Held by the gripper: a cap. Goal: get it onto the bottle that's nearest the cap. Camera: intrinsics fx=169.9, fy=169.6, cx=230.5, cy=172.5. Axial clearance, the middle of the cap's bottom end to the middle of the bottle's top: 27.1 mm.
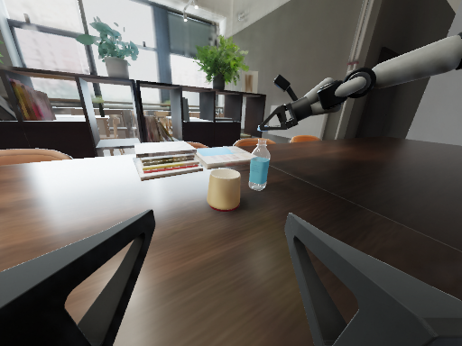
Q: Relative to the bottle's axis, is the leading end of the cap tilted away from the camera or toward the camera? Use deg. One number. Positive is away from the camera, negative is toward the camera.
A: -1

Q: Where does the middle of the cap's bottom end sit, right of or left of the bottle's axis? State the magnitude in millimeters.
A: Can't tell exactly from this view: somewhere between 13.0 mm left and 0.0 mm. I'd look again from closer, or from another side.
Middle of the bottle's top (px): (262, 139)
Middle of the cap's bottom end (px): (262, 130)
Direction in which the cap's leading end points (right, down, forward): [-0.04, 0.94, 0.34]
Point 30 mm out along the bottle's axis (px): (263, 130)
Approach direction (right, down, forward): [-0.04, 0.93, 0.35]
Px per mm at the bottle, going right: 0.3
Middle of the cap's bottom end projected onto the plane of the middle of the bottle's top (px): (261, 139)
